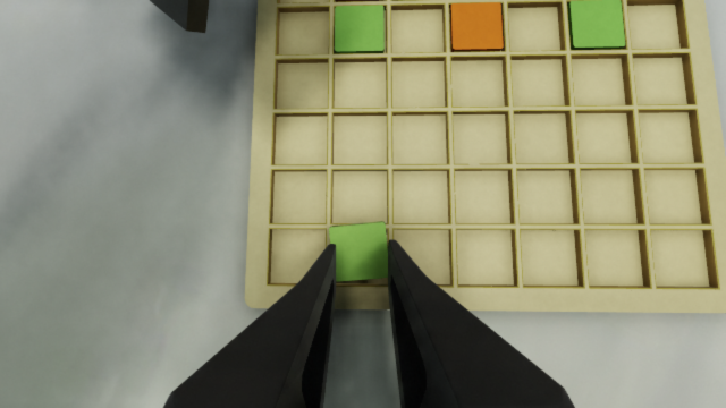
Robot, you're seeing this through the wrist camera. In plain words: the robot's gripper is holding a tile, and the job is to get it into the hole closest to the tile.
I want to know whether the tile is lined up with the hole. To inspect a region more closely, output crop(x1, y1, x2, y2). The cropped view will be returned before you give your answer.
crop(280, 180, 420, 320)
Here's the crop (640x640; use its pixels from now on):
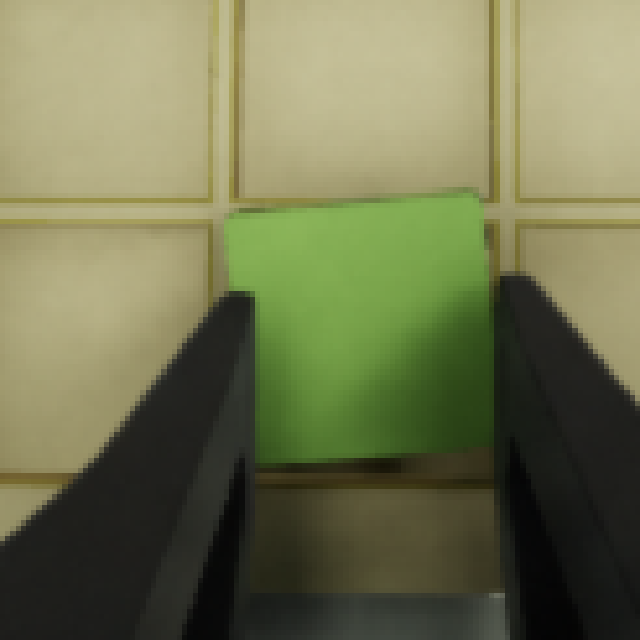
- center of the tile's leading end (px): [366, 321]
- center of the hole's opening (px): [363, 353]
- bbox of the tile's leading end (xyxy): [227, 185, 504, 453]
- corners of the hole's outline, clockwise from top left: [234, 224], [493, 225], [495, 484], [230, 482]
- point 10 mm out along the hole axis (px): [358, 364]
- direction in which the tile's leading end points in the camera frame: [0.05, -0.09, 0.99]
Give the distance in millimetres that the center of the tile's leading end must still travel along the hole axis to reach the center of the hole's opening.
Hard to tell when looking along the axis: about 1 to 14 mm. A look from the side would settle it.
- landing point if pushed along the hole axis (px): [367, 318]
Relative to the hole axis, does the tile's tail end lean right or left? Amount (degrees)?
Hard to tell from this view: probably between 20 deg left and 12 deg right. I'd look again from closer, or from another side.
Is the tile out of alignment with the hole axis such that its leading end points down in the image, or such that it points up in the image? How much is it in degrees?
Can't tell exactly from this view: probably between 18 deg up and 14 deg down. I'd look again from closer, or from another side.
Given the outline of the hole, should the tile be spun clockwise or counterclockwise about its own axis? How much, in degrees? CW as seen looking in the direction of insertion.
clockwise, 5 deg
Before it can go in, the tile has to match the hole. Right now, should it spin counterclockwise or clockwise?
clockwise
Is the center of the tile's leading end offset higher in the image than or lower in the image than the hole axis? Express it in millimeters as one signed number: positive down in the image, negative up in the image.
-3.4
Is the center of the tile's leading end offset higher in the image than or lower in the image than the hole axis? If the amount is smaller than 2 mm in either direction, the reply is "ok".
higher
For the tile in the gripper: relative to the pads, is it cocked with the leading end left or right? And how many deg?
Hard to tell from this view: somewhere between 15 deg left and 16 deg right. A closer look or another angle would help.
